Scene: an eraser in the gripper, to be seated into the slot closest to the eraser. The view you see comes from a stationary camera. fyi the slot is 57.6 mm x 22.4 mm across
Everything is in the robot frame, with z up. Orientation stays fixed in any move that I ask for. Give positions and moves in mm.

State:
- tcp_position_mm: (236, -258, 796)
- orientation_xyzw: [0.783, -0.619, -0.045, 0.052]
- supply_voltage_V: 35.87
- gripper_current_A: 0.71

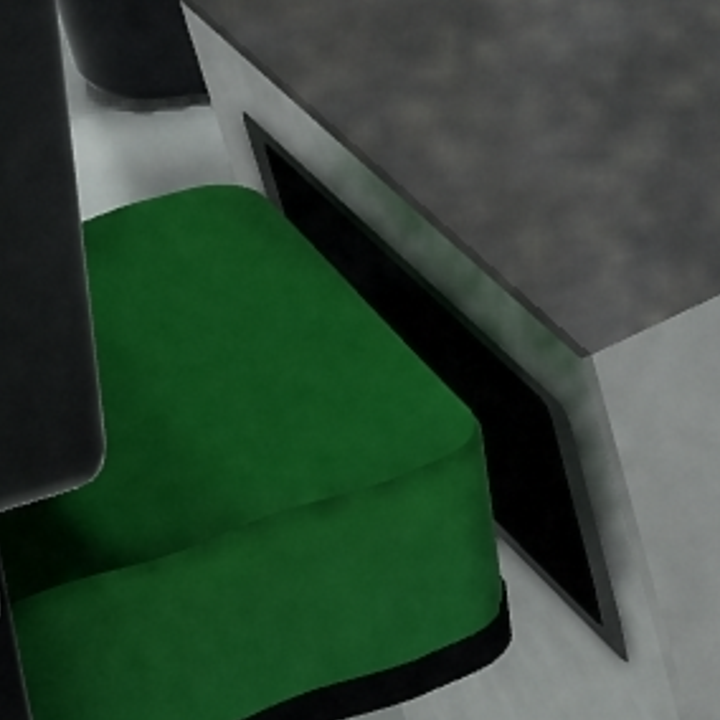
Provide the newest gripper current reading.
0.71 A
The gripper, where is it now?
(236, -258, 796)
